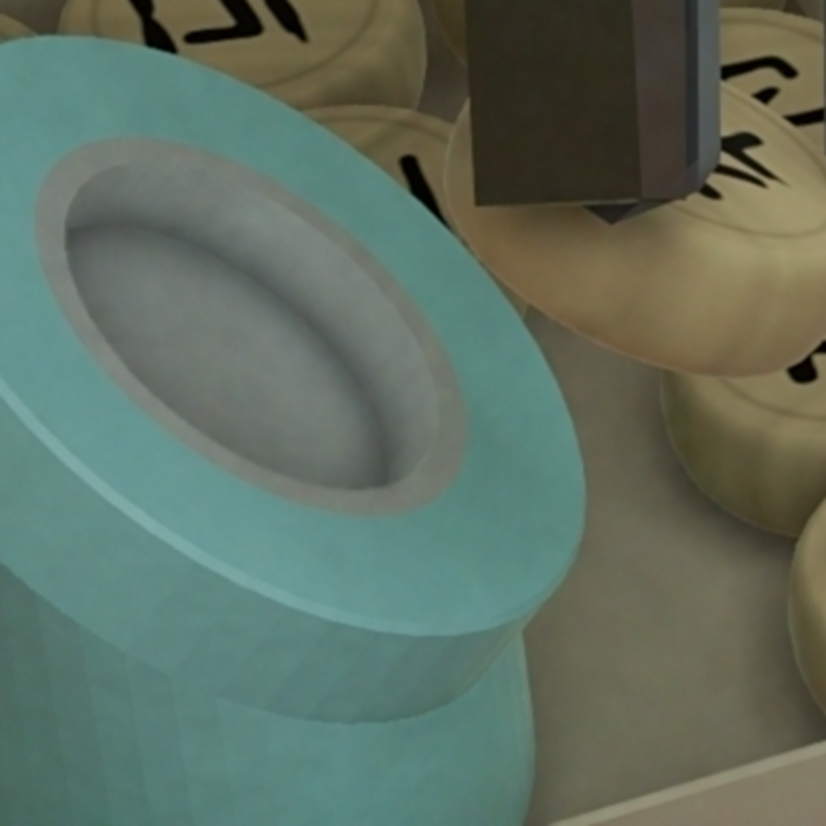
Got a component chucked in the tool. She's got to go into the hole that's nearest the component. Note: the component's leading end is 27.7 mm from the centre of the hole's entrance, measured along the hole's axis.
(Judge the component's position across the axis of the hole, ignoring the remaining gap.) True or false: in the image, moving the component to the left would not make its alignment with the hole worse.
True
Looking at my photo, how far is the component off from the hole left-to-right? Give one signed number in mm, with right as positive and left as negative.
+17 mm
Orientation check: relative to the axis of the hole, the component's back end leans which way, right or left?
left
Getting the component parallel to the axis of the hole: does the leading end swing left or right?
left
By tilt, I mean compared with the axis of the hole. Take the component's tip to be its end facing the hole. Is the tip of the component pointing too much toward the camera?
Yes
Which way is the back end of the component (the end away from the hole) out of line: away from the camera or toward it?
Away from the camera
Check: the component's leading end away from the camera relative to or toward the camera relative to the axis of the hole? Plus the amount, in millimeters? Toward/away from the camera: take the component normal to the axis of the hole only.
toward, 11 mm
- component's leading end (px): (619, 275)
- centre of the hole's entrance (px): (253, 323)
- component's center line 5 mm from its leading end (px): (650, 214)
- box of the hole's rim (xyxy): [64, 163, 438, 488]
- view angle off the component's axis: 66°
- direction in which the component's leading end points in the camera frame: [-0.43, 0.83, 0.35]
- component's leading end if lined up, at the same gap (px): (469, 52)
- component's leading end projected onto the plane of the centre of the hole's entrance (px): (397, 546)
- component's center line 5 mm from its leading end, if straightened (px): (660, 225)
